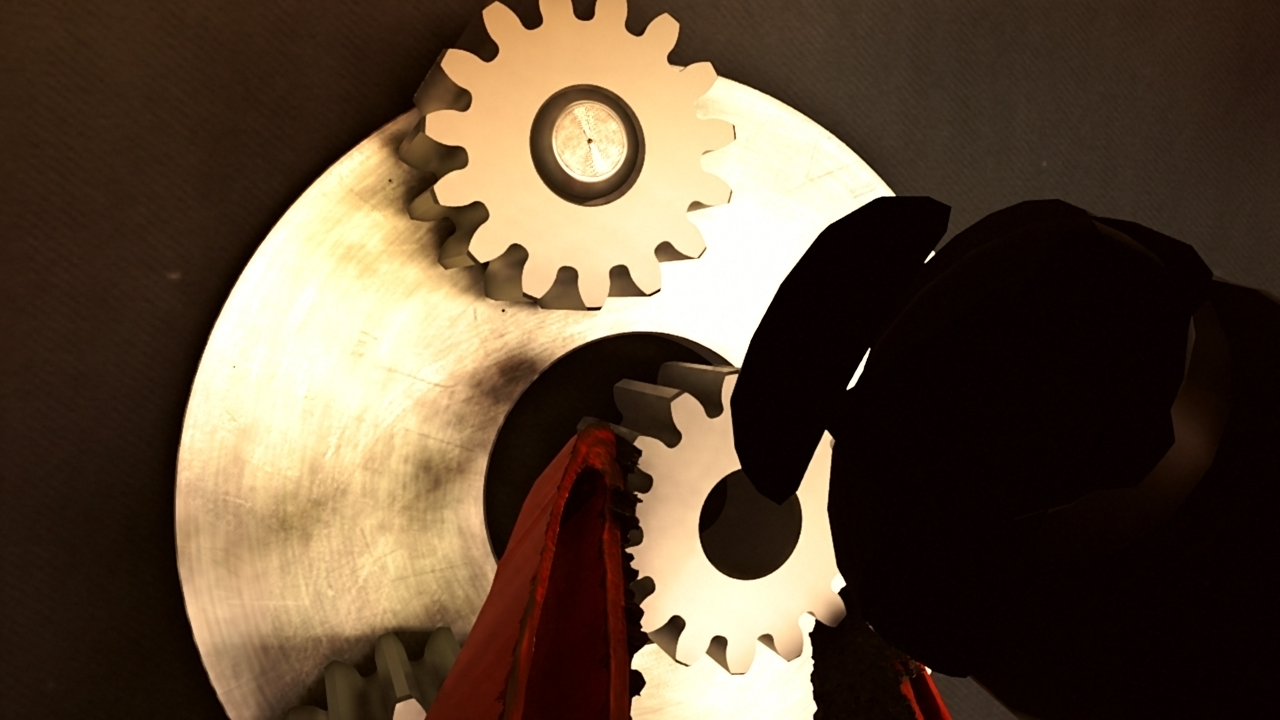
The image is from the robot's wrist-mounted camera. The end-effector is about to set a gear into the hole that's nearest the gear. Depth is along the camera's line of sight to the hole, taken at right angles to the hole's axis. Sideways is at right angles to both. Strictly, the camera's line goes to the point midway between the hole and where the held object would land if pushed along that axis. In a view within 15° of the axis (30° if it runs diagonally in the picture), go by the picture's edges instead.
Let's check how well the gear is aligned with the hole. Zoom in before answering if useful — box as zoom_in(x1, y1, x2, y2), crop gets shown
zoom_in(320, 40, 1000, 720)
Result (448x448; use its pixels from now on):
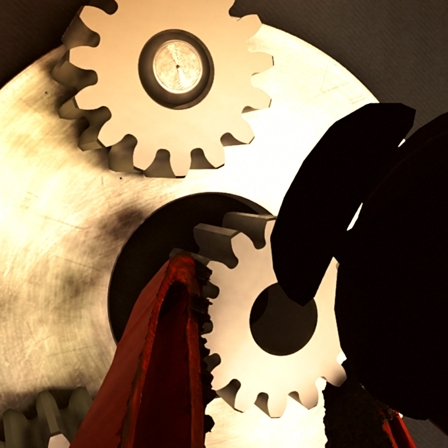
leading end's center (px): (239, 297)
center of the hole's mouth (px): (211, 296)
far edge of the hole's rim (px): (292, 337)
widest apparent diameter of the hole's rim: 208 px
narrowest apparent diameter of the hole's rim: 189 px
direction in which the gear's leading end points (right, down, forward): [-0.33, -0.05, 0.94]
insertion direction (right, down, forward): [-0.34, -0.06, 0.94]
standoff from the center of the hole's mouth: 2 mm
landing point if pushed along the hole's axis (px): (236, 296)
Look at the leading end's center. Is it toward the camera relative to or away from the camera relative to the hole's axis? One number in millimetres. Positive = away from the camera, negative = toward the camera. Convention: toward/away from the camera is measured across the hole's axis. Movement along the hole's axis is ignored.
6
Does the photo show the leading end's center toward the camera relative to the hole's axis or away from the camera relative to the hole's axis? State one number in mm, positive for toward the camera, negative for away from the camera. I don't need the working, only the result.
-6
